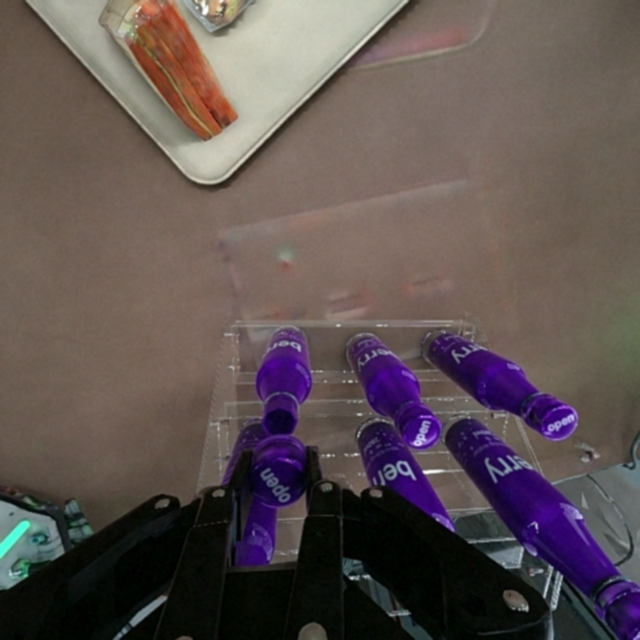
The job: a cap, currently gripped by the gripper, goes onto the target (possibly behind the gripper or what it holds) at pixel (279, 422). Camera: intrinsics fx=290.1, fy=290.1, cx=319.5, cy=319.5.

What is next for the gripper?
Move the cap 2.5 mm left and 4.1 mm away from the camera. Then slide it straight on.
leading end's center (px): x=280, y=459
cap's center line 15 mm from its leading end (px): x=278, y=480
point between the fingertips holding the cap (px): x=280, y=466
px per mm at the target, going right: 1.5
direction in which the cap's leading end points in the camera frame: [-0.07, -0.19, 0.98]
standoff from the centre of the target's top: 41.4 mm
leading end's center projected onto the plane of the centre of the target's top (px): x=284, y=417
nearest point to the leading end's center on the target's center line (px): x=275, y=466
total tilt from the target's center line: 2 degrees
